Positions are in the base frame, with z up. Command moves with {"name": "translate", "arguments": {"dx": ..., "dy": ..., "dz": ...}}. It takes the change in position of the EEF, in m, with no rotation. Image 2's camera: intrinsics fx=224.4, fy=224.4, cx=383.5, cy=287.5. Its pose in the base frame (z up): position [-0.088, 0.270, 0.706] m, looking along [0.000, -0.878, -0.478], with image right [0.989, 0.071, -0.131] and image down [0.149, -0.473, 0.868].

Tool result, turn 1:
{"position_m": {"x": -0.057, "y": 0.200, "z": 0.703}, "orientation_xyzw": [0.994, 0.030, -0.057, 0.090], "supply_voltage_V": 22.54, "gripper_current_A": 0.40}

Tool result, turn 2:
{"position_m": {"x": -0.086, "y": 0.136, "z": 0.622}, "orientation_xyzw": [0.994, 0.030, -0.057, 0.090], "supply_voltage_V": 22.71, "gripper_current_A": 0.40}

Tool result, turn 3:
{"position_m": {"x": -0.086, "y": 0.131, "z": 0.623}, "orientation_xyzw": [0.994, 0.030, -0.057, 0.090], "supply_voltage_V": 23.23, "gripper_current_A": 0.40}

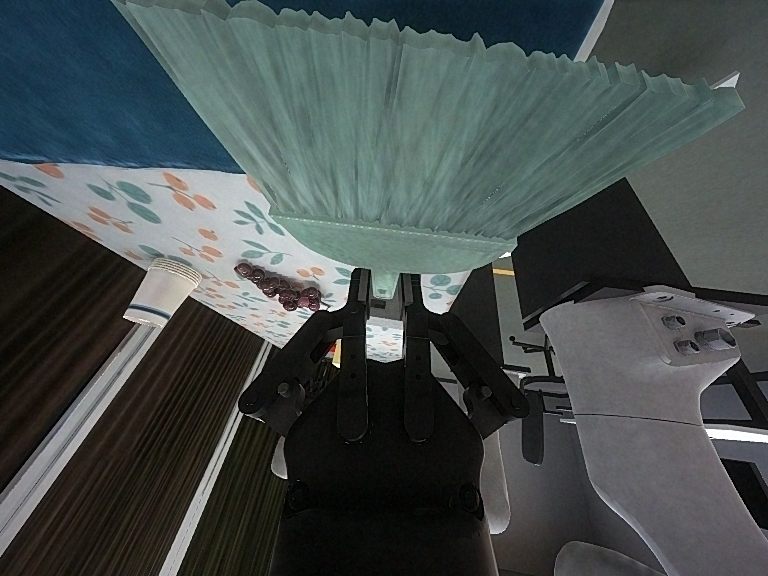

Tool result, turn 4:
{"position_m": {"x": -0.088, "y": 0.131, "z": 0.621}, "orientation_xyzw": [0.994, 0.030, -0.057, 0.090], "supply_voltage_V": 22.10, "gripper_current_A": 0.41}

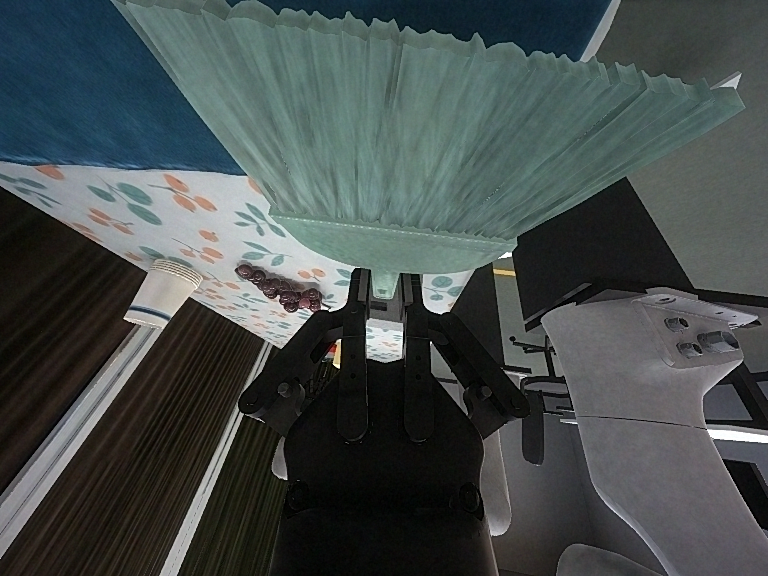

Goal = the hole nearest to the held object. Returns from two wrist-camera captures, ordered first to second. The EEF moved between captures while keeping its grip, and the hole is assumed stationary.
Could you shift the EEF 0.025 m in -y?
{"name": "translate", "arguments": {"dx": 0.000, "dy": -0.025, "dz": 0.000}}
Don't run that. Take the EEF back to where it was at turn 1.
{"name": "translate", "arguments": {"dx": 0.031, "dy": 0.069, "dz": 0.082}}
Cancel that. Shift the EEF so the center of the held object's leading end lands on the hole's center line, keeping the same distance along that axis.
{"name": "translate", "arguments": {"dx": -0.004, "dy": 0.000, "dz": 0.000}}
